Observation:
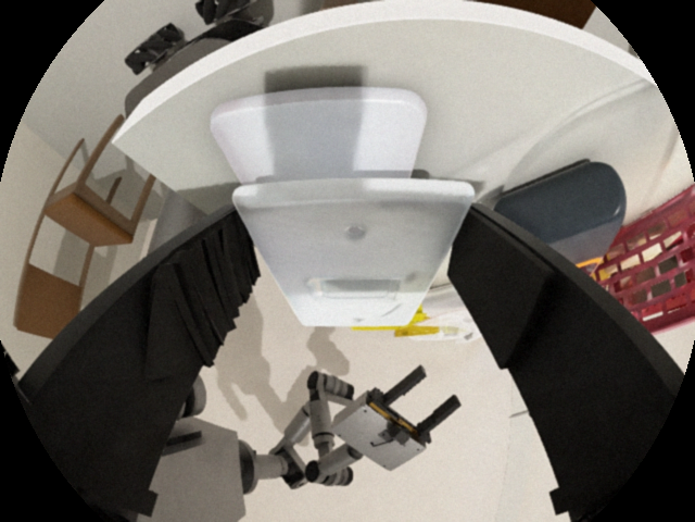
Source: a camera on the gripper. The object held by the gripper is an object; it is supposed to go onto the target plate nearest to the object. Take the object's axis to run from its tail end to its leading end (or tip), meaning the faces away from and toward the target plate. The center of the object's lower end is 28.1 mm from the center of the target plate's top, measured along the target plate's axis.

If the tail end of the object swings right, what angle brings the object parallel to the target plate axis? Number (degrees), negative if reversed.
+1
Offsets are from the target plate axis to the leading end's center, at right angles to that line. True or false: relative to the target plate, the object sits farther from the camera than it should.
True
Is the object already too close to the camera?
No
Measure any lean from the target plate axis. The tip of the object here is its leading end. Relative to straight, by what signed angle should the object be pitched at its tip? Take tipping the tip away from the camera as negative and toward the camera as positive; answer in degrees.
+13°
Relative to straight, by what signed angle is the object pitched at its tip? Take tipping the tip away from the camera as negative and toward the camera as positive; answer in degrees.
-13°
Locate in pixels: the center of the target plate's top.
(327, 210)
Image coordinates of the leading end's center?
(355, 278)
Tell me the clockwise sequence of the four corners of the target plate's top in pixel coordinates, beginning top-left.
(200, 118), (433, 102), (386, 257), (286, 257)
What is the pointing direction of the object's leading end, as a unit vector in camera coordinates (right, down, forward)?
[0.00, -0.84, 0.55]
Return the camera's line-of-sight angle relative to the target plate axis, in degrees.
58°
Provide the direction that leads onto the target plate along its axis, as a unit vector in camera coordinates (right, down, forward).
[0.00, -0.94, 0.35]
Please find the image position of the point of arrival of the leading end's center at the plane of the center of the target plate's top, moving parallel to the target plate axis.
(354, 222)
